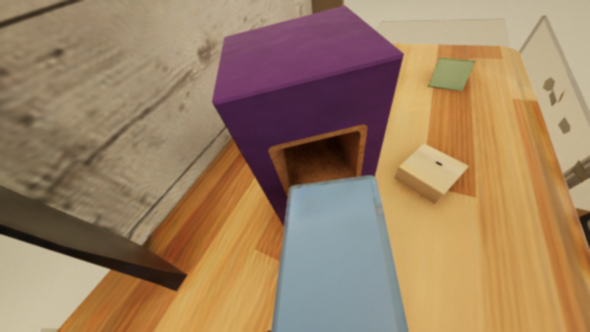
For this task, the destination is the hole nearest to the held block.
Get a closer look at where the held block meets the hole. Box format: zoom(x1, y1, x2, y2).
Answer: zoom(180, 22, 490, 332)
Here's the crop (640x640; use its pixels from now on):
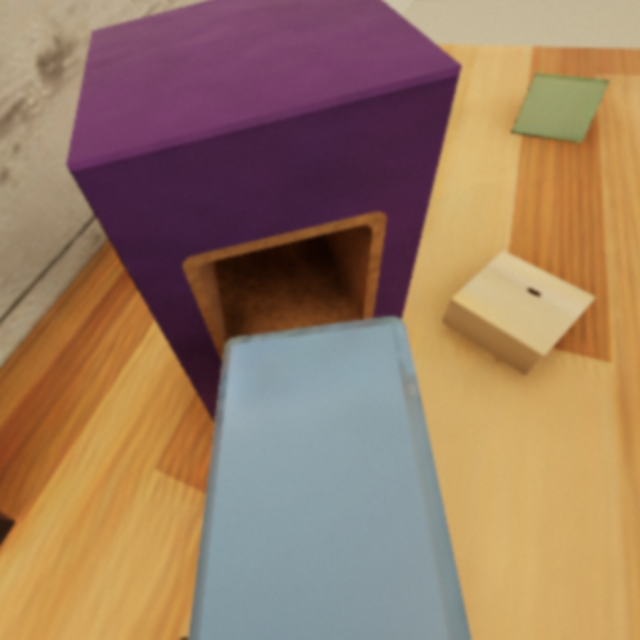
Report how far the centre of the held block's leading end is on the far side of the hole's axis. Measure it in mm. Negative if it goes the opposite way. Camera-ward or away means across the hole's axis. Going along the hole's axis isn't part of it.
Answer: +4.4
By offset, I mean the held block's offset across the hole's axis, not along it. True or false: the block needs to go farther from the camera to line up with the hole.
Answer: False
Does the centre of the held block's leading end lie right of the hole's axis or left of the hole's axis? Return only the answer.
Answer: right
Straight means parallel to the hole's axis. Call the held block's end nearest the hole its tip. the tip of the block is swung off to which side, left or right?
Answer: right
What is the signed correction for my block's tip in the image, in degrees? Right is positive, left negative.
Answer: -13°
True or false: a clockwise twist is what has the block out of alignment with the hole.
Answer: False
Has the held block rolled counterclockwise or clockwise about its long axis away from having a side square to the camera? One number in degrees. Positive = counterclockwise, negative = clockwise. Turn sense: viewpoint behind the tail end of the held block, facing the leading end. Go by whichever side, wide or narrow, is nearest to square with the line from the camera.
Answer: +9
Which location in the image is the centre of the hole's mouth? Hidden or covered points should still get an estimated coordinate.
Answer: (290, 300)
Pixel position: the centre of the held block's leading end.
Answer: (323, 365)
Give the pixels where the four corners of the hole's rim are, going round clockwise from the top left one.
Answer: (195, 264), (373, 222), (362, 326), (229, 357)
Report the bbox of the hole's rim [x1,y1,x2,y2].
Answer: [195, 222, 373, 357]
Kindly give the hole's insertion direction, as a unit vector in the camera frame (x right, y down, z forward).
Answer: [-0.15, -0.76, 0.63]
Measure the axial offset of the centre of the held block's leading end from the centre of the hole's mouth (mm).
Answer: 12.7 mm
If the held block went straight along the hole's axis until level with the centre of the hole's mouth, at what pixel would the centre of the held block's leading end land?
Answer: (305, 309)
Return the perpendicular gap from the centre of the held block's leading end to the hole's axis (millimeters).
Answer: 4.9 mm
